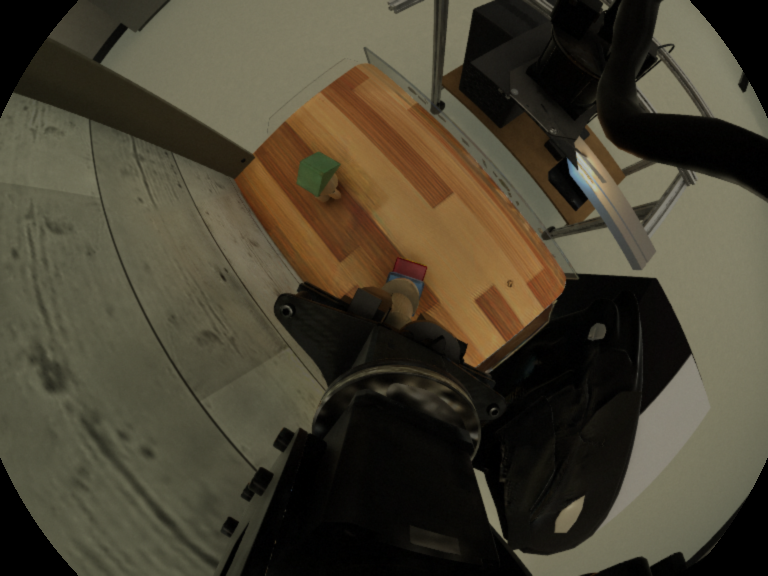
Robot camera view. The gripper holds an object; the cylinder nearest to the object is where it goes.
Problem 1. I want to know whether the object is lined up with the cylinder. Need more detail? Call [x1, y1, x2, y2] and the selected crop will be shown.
[340, 270, 440, 370]
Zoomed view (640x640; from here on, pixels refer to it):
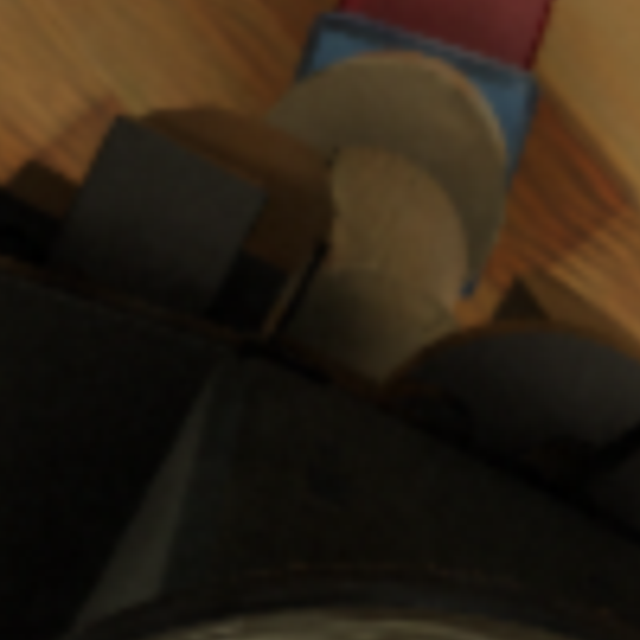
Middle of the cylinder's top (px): (373, 190)
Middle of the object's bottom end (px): (353, 256)
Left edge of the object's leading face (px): (242, 256)
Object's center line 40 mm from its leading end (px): (353, 355)
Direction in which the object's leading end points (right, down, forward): [0.04, -0.14, 0.99]

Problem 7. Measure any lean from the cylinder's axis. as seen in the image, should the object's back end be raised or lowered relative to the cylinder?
it should be raised.

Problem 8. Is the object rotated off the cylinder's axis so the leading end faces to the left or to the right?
Left

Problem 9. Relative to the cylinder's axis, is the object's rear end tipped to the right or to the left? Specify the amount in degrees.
Right, 5°

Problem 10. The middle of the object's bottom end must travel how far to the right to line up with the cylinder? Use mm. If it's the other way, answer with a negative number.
2

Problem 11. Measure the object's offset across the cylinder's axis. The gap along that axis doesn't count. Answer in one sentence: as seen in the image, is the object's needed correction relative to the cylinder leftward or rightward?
Its needed correction is rightward.

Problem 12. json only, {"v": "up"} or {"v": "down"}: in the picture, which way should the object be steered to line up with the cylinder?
{"v": "up"}

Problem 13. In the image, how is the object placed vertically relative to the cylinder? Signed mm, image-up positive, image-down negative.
-7 mm
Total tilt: 6°
